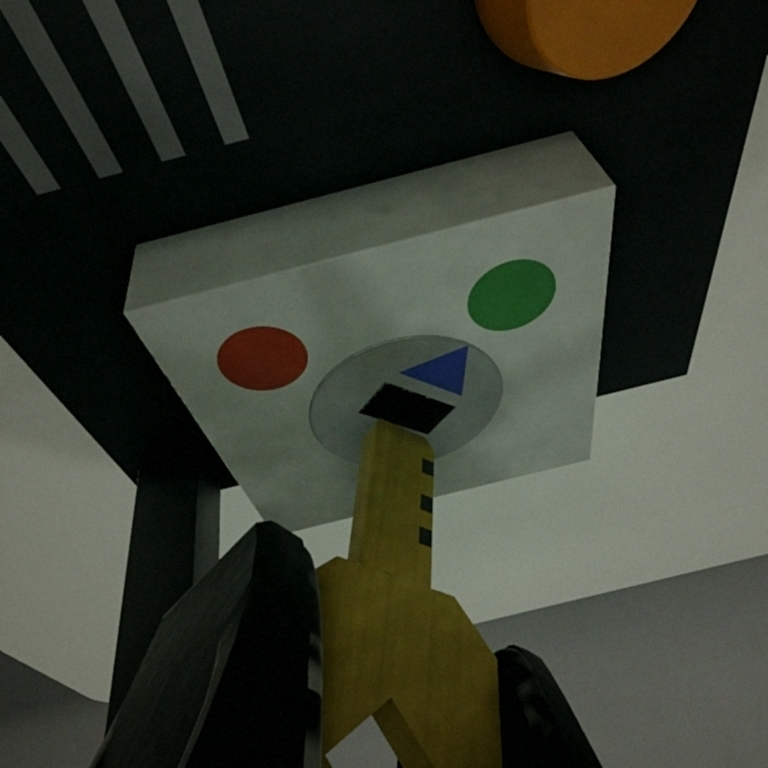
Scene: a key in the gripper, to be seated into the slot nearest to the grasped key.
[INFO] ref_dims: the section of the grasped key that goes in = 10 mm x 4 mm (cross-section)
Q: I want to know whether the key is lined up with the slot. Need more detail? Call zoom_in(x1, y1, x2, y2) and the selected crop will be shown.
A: zoom_in(220, 330, 610, 720)
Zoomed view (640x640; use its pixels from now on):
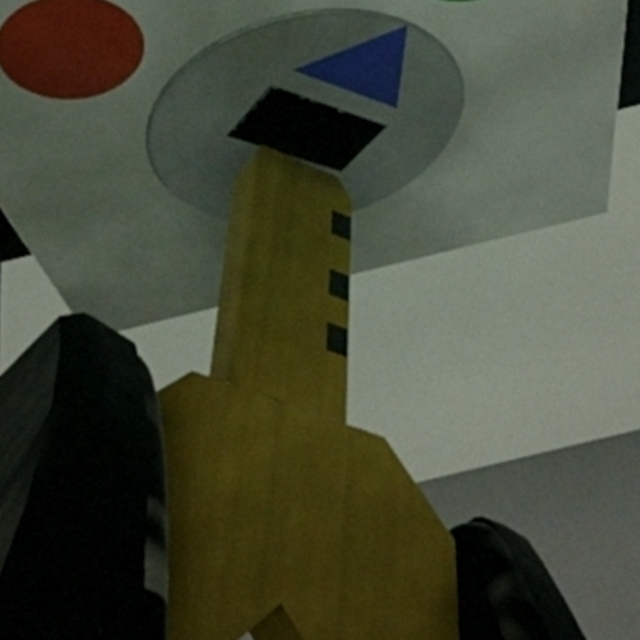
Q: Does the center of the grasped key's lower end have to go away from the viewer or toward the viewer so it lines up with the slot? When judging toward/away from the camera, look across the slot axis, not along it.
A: Away
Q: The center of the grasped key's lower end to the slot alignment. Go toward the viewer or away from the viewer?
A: Away
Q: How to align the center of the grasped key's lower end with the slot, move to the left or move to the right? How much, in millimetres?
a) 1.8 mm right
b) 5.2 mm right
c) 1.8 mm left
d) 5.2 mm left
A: a
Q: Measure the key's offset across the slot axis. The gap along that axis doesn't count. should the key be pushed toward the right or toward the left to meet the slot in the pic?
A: toward the right
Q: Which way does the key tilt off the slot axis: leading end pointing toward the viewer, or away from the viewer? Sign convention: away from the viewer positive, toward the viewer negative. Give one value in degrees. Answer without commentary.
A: 4
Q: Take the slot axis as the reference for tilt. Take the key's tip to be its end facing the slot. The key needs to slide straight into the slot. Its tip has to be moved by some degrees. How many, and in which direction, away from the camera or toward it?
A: 4 degrees, toward the camera.
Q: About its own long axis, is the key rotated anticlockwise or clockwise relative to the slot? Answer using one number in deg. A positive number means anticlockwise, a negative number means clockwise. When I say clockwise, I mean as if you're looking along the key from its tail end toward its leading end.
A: 5
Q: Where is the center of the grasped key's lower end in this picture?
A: (295, 165)
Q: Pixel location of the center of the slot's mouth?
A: (307, 130)
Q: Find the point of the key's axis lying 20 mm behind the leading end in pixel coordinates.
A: (280, 367)
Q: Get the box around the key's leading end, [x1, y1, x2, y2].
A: [243, 137, 347, 192]
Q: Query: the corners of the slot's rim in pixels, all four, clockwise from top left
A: (272, 91), (377, 128), (339, 165), (236, 133)
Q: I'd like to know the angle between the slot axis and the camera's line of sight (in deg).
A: 50
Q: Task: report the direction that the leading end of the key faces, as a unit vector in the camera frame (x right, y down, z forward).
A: [0.08, -0.71, 0.70]
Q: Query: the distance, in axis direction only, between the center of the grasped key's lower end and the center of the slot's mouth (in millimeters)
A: 4.4
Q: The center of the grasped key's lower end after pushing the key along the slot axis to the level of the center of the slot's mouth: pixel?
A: (287, 129)
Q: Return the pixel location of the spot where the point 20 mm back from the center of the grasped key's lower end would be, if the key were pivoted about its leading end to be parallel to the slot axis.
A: (341, 367)
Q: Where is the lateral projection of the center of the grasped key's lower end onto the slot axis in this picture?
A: (316, 166)
